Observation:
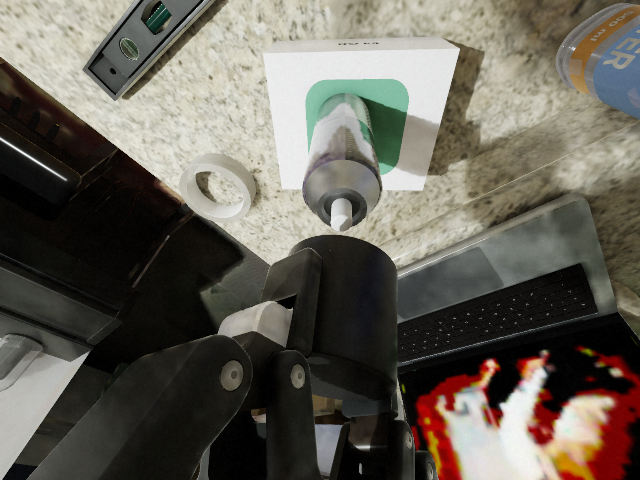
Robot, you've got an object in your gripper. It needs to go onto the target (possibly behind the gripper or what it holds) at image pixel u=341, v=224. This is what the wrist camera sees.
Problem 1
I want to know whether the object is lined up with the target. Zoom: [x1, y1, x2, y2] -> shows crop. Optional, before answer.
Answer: [260, 190, 440, 370]
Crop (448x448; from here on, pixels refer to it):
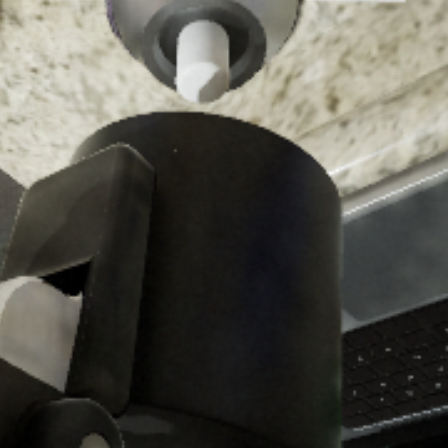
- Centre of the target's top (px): [202, 86]
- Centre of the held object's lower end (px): [199, 205]
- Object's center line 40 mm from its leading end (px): [163, 423]
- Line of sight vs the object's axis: 55 degrees
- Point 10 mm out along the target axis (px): [202, 116]
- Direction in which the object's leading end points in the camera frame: [0.18, -0.73, 0.66]
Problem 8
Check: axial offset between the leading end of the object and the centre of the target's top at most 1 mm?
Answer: No
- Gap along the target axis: 34.5 mm
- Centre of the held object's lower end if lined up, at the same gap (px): [201, 204]
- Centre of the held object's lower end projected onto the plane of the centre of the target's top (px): [201, 87]
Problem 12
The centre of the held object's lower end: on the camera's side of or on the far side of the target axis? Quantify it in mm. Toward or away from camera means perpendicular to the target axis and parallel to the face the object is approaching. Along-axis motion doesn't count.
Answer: Far side, 0.3 mm
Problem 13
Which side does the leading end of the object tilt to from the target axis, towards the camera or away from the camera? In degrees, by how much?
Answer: Towards, 5 degrees
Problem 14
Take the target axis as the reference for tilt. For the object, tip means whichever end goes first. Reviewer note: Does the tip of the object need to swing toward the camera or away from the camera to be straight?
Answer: The tip needs to swing 5° away from the camera.
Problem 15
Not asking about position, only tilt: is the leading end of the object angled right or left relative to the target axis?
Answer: Right
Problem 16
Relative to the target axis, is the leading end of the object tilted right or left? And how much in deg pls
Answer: Right, 7 degrees
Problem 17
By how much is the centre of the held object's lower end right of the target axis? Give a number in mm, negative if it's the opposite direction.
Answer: -0.3
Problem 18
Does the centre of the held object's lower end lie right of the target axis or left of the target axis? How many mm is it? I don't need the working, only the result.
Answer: Left, 0.3 mm
